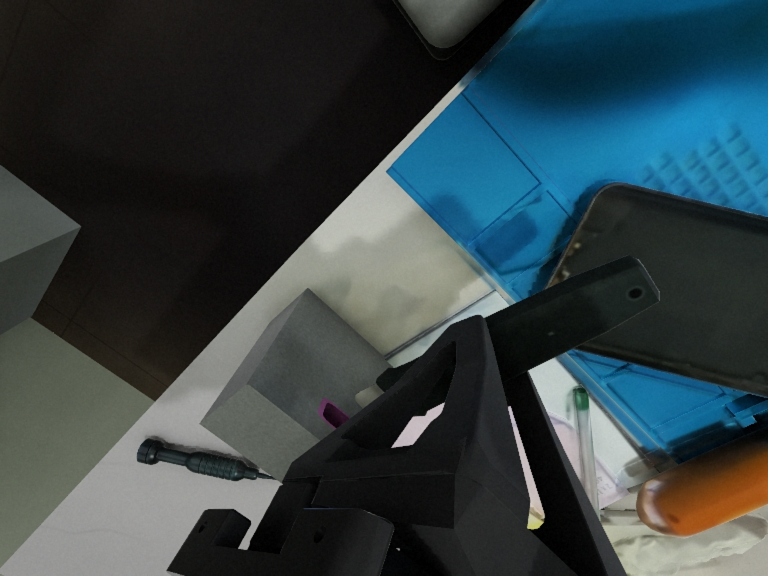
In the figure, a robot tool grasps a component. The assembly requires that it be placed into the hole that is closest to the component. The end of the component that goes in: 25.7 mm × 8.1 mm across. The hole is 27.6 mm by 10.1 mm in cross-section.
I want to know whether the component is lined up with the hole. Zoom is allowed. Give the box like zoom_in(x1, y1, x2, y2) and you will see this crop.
zoom_in(280, 210, 570, 500)
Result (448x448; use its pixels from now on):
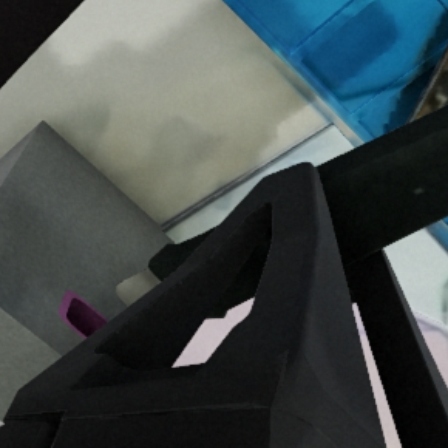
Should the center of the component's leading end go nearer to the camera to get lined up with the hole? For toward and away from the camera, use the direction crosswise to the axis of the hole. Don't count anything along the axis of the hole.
No
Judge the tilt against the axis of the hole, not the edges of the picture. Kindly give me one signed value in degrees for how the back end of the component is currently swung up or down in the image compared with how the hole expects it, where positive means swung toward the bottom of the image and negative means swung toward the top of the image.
+6°
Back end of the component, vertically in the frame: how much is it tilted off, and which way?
6°, down
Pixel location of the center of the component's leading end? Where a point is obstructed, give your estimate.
[133, 311]
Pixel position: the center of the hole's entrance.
[102, 334]
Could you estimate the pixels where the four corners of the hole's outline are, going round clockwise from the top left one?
[73, 294], [138, 347], [132, 374], [64, 319]
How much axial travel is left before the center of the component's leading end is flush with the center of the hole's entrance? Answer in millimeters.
15 mm
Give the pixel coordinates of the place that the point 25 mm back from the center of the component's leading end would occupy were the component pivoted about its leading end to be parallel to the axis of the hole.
[197, 269]
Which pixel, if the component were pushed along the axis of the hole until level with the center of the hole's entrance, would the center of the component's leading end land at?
[98, 333]
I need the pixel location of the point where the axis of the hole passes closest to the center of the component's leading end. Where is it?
[138, 311]
